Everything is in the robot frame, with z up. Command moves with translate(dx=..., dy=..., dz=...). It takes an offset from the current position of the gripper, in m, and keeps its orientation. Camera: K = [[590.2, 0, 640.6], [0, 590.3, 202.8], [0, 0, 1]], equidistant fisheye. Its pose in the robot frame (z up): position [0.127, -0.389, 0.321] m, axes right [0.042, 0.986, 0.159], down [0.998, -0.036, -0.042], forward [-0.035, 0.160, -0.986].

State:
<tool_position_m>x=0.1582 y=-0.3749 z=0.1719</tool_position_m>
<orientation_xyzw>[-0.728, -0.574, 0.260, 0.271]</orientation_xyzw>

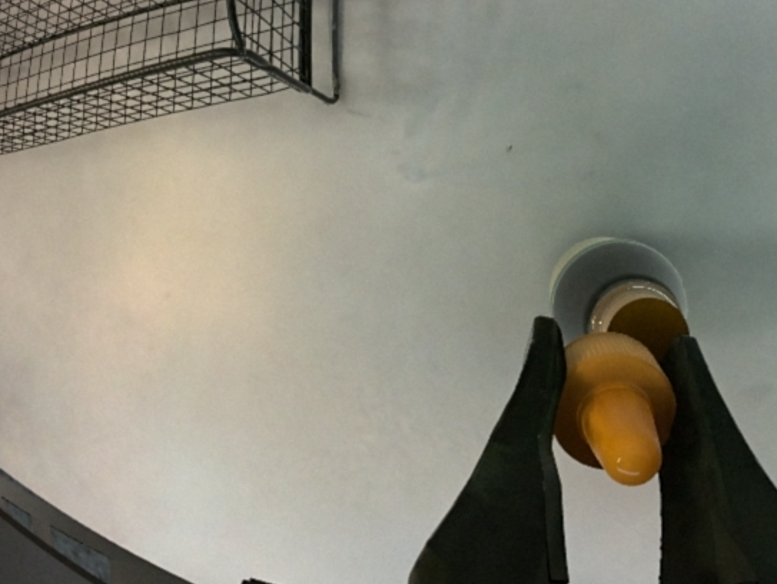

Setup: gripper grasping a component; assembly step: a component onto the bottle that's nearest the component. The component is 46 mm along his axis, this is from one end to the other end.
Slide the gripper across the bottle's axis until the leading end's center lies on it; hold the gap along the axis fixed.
translate(dx=-0.0082, dy=0.0156, dz=0.0000)
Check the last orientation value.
[-0.728, -0.574, 0.260, 0.271]
